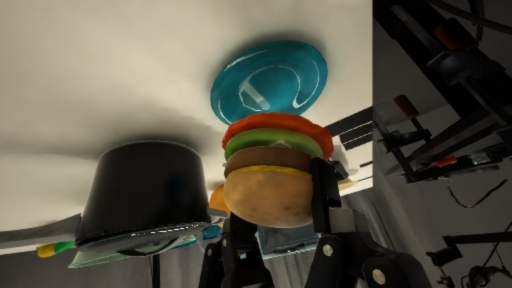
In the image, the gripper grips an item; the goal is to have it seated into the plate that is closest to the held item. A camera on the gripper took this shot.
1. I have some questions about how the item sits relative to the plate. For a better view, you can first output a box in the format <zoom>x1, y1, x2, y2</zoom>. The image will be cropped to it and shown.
<zoom>150, 0, 400, 250</zoom>
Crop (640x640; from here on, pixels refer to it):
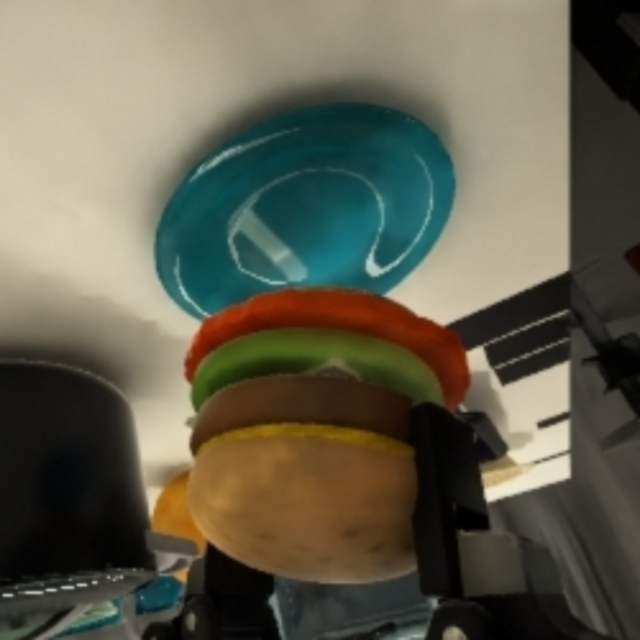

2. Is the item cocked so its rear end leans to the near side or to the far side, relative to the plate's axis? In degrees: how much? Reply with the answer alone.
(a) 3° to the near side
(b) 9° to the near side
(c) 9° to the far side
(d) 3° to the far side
b

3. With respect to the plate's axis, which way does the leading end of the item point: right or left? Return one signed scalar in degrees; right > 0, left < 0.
+18

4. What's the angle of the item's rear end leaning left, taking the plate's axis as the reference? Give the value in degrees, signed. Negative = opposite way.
+18

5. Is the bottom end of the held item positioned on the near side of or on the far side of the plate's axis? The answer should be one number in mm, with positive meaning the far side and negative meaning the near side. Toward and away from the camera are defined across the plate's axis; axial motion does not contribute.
+0.9
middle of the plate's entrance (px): [305, 256]
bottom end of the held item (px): [332, 346]
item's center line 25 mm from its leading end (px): [327, 421]
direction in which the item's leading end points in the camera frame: [0.12, -0.86, 0.50]
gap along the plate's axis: 35.0 mm
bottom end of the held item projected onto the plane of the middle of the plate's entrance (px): [303, 258]
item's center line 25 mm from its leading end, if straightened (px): [357, 422]
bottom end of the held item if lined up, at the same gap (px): [335, 344]
